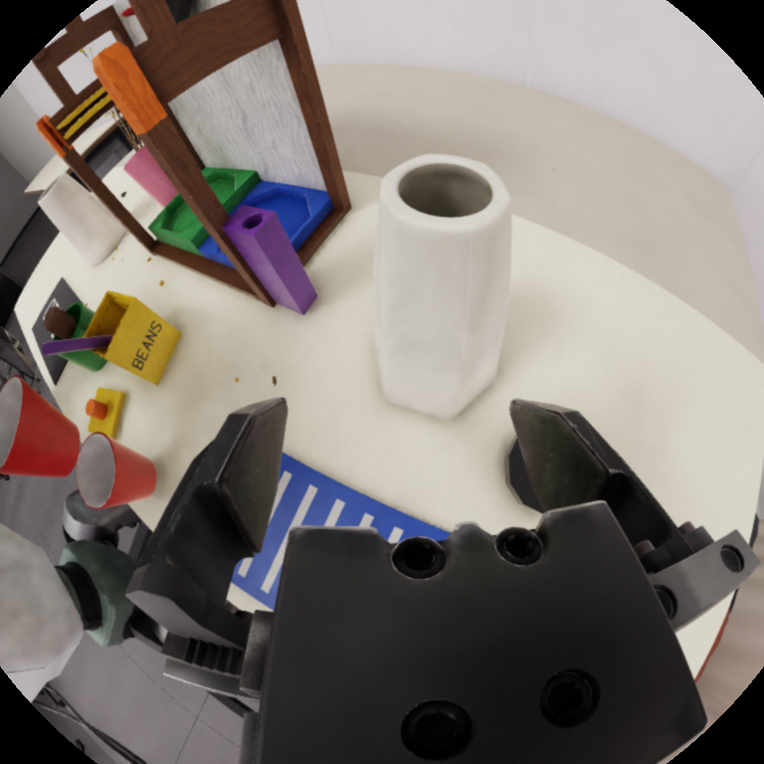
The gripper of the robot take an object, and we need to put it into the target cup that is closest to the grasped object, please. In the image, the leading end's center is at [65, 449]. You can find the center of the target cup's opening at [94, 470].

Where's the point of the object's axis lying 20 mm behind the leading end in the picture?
[41, 439]

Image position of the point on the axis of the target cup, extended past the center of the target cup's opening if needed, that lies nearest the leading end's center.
[60, 463]

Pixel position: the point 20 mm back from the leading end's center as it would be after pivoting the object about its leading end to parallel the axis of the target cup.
[40, 442]

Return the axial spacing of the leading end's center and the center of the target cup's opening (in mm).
29.9

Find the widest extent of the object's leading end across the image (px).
57

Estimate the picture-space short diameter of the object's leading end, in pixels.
27

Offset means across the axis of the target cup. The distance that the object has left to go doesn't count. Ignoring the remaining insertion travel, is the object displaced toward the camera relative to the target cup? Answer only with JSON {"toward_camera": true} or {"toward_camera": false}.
{"toward_camera": true}

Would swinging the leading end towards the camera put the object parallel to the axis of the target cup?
yes

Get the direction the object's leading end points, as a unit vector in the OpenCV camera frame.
[0.06, 0.40, 0.91]

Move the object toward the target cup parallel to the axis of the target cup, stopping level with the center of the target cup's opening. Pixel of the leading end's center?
[99, 457]

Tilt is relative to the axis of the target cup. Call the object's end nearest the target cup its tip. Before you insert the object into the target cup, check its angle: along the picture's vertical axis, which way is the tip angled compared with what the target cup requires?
Down

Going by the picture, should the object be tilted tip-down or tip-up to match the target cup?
tip-up

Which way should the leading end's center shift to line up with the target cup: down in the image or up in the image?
down

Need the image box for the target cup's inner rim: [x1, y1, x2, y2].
[77, 434, 114, 507]

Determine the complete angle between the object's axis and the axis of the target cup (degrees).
6
